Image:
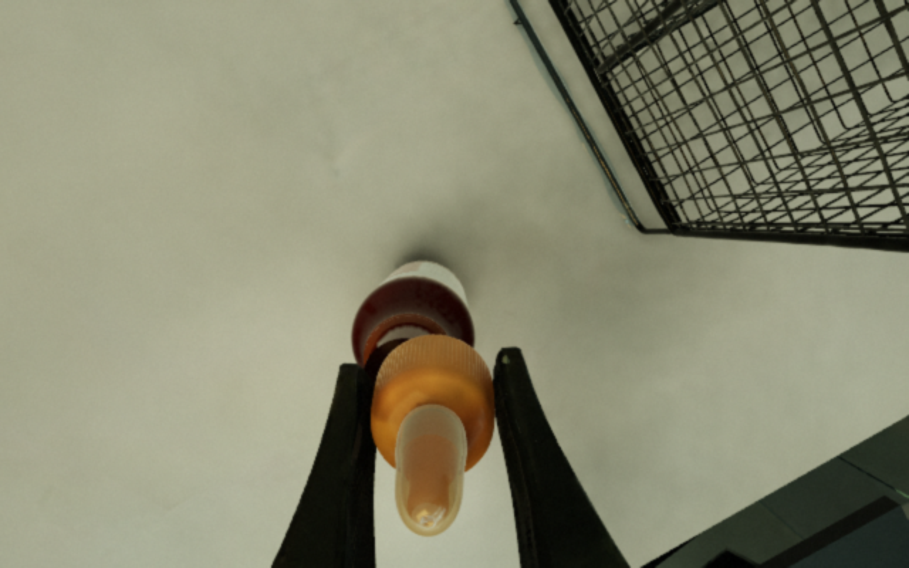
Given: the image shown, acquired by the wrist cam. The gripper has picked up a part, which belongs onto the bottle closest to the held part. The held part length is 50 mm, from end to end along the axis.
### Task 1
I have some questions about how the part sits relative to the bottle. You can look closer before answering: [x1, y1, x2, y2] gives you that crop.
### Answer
[260, 220, 580, 540]
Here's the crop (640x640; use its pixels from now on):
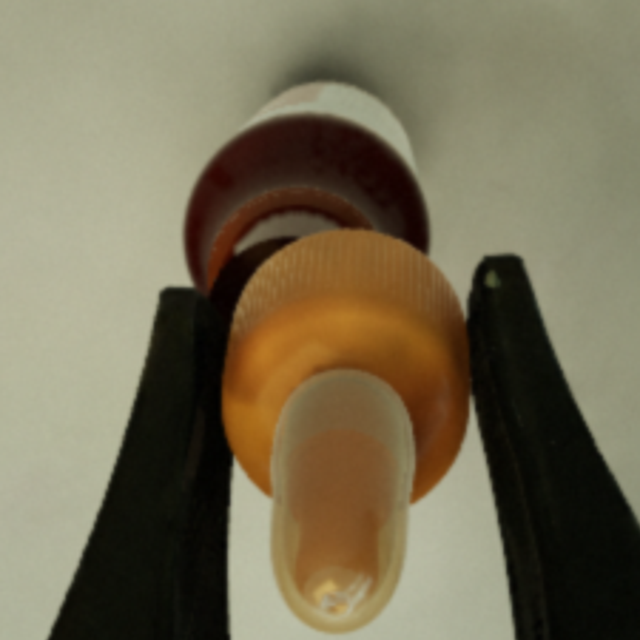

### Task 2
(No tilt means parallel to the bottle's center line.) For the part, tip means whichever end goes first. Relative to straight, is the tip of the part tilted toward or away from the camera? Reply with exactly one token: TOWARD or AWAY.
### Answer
TOWARD

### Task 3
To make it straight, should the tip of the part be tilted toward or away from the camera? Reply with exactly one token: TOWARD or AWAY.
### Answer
AWAY
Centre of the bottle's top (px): x=289, y=317
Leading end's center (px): x=349, y=337
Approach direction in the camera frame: [-0.02, -0.12, 0.99]
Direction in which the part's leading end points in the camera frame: [-0.02, -0.23, 0.97]
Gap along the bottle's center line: 6.9 mm
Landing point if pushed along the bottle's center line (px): x=350, y=321
